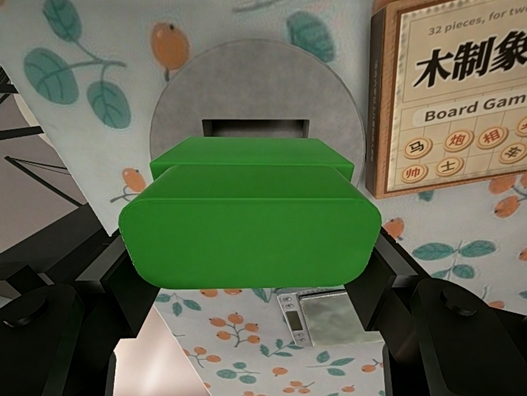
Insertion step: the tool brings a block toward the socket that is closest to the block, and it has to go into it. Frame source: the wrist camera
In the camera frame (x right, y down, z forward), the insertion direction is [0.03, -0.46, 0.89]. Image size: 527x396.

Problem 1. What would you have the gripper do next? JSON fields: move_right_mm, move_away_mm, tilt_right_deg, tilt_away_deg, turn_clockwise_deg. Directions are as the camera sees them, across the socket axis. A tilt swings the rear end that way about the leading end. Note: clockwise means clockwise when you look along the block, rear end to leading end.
{"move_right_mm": -1.3, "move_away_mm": -3.6, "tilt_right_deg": -4, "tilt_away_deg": 0, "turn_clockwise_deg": -1}
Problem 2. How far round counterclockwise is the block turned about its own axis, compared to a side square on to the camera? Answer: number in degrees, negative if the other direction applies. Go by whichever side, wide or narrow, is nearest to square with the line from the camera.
0
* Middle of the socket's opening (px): [256, 171]
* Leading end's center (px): [254, 196]
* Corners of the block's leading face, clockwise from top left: [187, 136], [319, 138], [303, 240], [204, 241]
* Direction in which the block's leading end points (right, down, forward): [-0.04, -0.47, 0.88]
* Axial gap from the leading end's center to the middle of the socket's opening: 29.6 mm
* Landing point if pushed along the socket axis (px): [257, 176]
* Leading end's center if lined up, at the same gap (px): [253, 190]
